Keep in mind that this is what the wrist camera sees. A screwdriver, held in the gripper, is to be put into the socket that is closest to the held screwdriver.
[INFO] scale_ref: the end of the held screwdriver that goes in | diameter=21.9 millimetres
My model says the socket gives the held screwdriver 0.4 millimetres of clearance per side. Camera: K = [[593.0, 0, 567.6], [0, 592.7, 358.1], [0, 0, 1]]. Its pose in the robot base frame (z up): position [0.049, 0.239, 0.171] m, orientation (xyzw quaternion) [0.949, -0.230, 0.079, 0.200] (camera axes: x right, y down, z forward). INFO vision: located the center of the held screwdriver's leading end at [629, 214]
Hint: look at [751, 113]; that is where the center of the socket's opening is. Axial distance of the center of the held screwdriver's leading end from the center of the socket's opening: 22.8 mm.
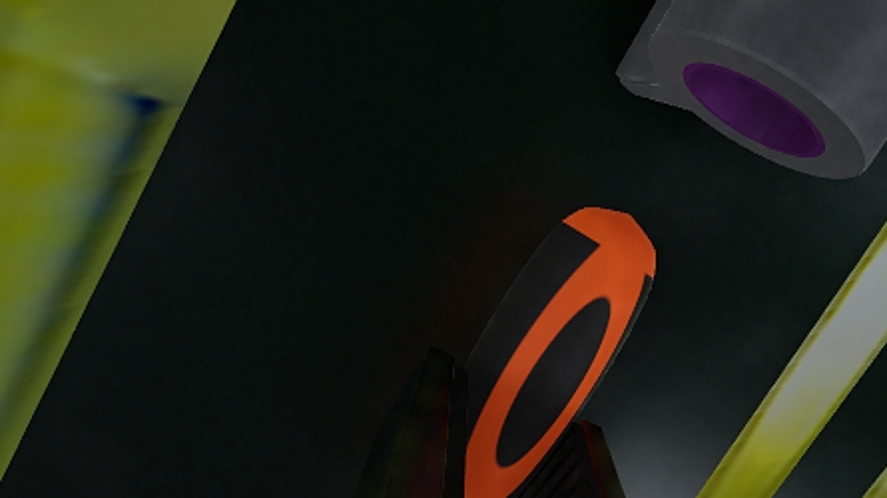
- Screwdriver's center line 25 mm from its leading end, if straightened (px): [554, 338]
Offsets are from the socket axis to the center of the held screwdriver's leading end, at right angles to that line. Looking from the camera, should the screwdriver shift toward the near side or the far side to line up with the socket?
Near side
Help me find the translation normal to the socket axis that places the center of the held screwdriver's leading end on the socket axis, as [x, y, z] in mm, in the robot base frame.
[3.5, -5.4, 5.8]
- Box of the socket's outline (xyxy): [690, 68, 816, 153]
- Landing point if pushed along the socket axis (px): [705, 91]
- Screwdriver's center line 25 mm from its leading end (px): [553, 338]
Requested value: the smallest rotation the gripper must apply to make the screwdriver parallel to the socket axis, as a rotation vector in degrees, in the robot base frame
[0, 0, 0]
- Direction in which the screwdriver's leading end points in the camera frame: [0.52, -0.83, -0.17]
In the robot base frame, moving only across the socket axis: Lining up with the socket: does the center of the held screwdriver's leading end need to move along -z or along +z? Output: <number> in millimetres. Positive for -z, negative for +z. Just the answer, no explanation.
-5.8
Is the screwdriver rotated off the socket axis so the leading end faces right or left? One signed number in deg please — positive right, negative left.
0
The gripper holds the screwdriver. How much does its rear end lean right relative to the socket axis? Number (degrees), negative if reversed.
0
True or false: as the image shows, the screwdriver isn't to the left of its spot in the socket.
False
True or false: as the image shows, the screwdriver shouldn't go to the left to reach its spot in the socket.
True
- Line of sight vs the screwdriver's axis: 85 degrees
